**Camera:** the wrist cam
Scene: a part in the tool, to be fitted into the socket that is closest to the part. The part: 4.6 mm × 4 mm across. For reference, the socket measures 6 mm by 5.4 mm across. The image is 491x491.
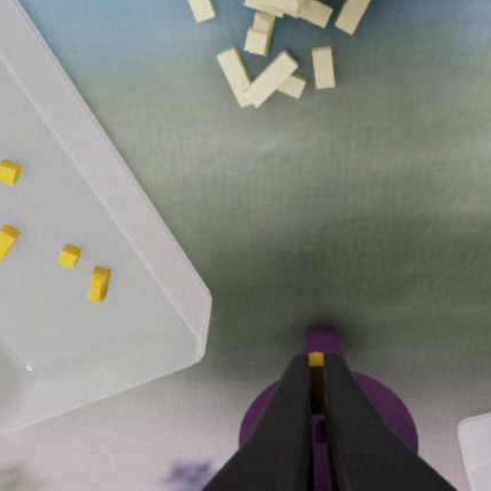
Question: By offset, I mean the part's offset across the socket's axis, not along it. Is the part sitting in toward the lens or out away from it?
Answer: in
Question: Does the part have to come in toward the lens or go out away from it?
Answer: out
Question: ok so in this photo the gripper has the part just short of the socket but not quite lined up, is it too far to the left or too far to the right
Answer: too far to the left
